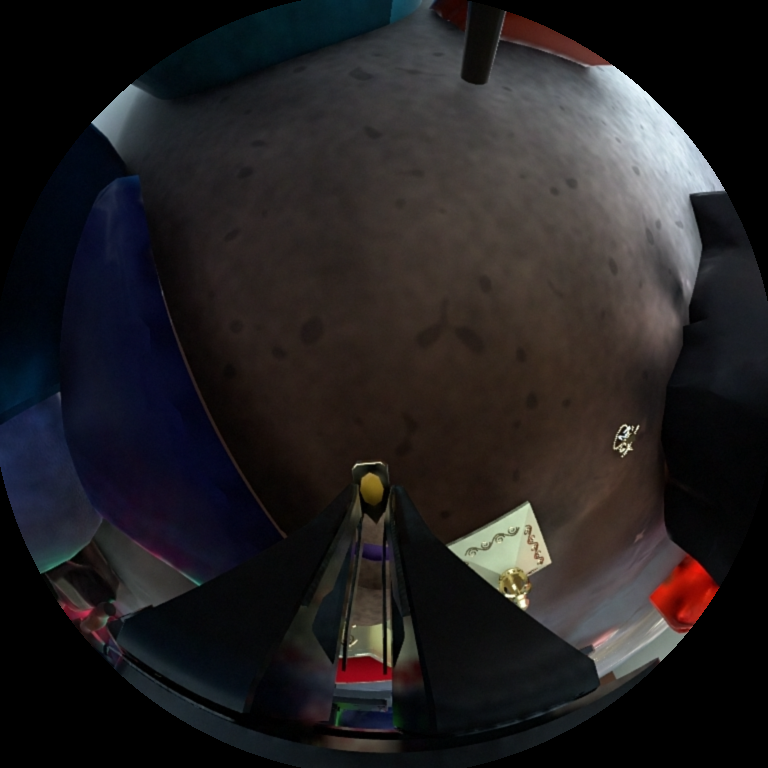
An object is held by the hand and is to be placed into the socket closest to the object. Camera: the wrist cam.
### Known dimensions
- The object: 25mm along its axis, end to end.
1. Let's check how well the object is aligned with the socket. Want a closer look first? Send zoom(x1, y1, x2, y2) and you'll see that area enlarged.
zoom(290, 460, 470, 640)
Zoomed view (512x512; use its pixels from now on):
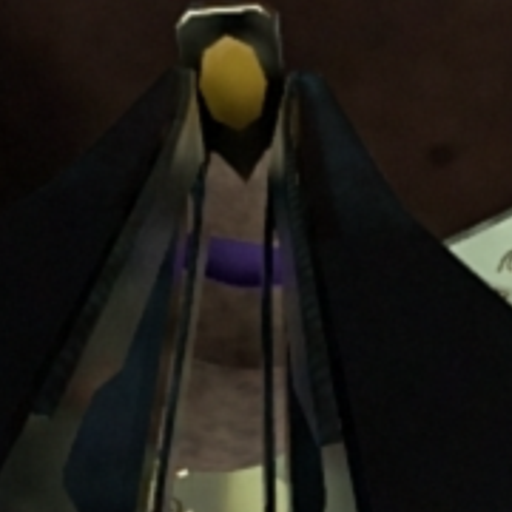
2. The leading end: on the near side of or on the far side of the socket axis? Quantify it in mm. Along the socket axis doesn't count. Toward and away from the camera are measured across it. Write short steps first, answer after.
Leading end at (246, 180), socket at (238, 263)
Gap along the axis ≈ 24.5 mm
Pushed straight in, it lands at (216, 295)
Its miss has a component of 35.8 px to the near side
Scale that way ≈ 4.74 px/mm
Offset = 35.8 / 4.74 = 7.6 mm
Final answer: near side, 7.6 mm
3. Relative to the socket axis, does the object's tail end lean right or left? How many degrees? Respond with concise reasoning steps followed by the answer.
Leading end at (246, 180)
20 mm back along its center line: (229, 41)
If it were straight, that would be at (277, 54)
The difference has a component of 50.4 px left
At about 8.58 px/mm, that's 50.4 / 8.58 = 5.9 mm
Its tail end leans asin(5.9 / 20) = 17° that way, so its leading end points right
Final answer: left, 17 degrees
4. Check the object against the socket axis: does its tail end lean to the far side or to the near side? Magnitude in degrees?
far side, 5 degrees
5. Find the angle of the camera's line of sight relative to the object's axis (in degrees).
56 degrees
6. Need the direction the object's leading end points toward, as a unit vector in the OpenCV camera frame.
[0.09, 0.99, 0.08]
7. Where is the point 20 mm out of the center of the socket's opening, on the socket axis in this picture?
(263, 172)
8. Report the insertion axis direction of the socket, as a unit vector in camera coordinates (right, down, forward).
[-0.19, 0.96, 0.21]
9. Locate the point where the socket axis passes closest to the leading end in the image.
(269, 149)
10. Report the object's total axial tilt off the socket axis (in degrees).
18 degrees
